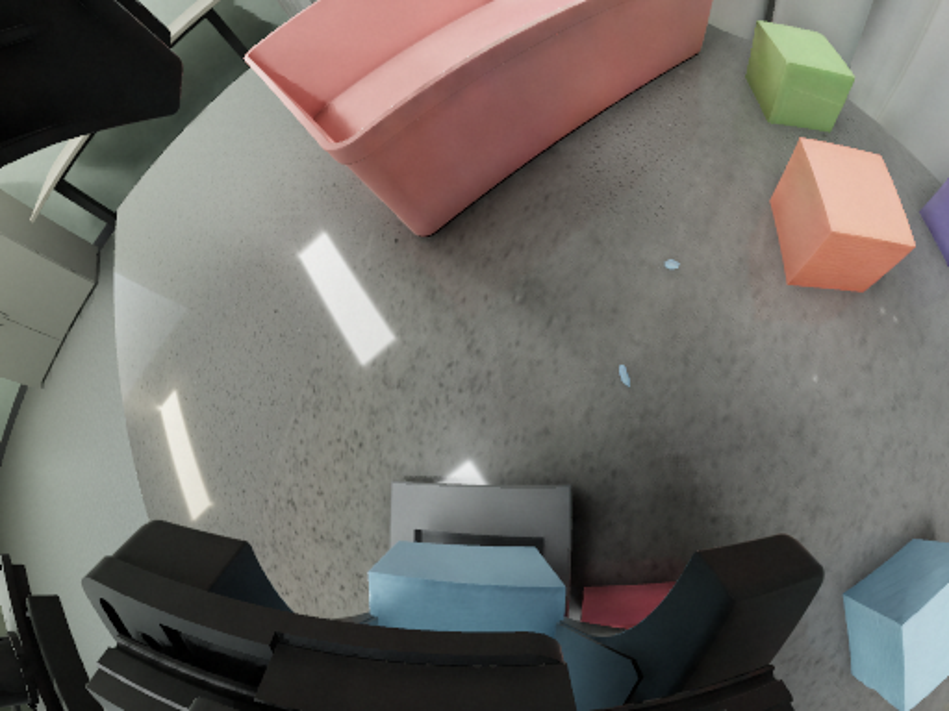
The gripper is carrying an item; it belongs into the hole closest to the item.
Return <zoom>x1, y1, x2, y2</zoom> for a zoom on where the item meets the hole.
<zoom>370, 491, 590, 711</zoom>
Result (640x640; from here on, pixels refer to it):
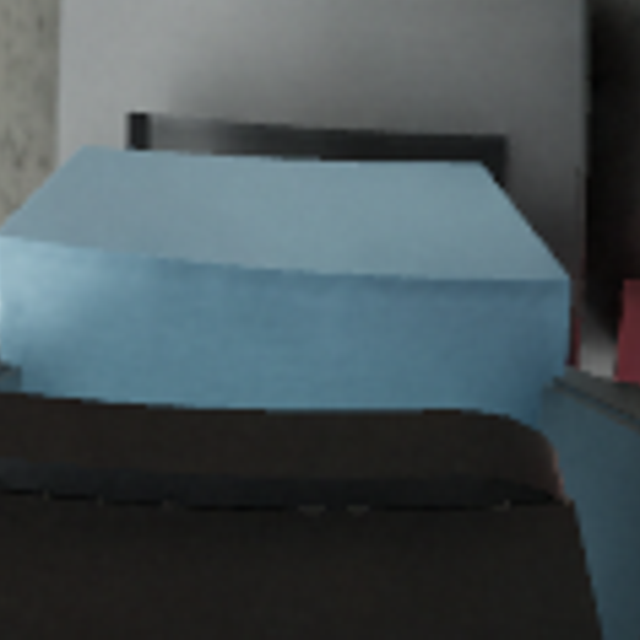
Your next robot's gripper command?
Tilt the item's tail end 16.4° left, pivoting on its leading end. Then push it straight in.
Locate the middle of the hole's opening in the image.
[306, 304]
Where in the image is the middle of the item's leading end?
[275, 335]
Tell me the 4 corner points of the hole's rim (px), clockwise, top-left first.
[128, 111], [508, 132], [494, 485], [125, 441]
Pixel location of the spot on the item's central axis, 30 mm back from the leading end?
[272, 405]
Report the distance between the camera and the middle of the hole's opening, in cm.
21.2 cm
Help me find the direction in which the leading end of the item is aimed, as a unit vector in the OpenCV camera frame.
[-0.01, 0.27, 0.96]
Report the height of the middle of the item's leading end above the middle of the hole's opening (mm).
19.3 mm
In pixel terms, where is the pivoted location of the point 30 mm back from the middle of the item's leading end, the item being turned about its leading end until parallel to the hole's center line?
[207, 398]
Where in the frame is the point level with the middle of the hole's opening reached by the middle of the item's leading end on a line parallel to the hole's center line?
[308, 303]
